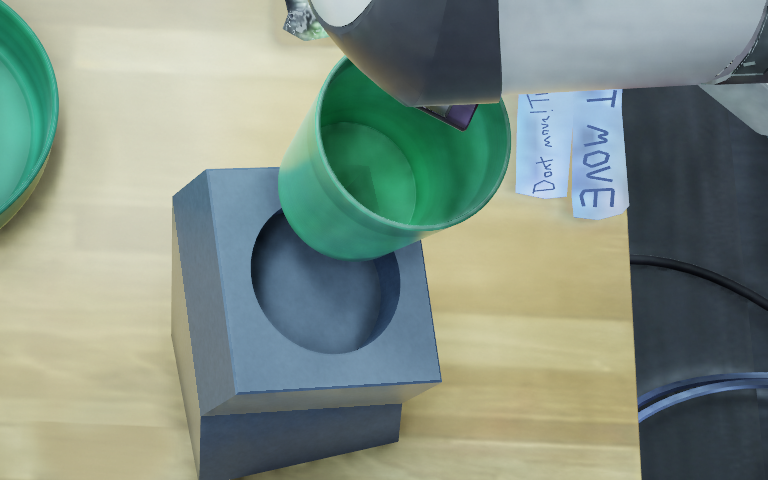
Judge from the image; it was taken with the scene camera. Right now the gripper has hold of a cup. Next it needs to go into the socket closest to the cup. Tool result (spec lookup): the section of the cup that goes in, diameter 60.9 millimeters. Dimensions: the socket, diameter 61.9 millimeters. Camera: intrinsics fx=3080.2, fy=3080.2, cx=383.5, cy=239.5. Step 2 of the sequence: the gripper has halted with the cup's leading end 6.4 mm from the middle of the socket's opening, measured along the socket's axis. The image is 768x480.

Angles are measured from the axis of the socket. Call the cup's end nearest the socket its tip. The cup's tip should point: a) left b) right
a
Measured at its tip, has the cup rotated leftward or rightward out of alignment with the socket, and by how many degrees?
Rightward, 6°
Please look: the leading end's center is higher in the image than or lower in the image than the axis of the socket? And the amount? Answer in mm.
33 mm higher
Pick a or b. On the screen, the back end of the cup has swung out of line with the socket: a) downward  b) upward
a
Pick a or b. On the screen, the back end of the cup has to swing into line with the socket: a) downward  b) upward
b
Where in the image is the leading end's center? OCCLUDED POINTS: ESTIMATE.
(348, 190)
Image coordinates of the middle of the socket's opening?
(326, 275)
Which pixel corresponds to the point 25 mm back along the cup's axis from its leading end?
(367, 173)
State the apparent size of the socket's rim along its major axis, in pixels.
162
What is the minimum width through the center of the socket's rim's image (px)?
144
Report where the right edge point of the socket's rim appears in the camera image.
(400, 283)
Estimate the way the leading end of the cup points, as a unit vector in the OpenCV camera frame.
[-0.29, 0.24, 0.93]
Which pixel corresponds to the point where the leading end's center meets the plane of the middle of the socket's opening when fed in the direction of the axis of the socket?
(342, 195)
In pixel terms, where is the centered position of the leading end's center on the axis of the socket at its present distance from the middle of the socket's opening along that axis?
(332, 271)
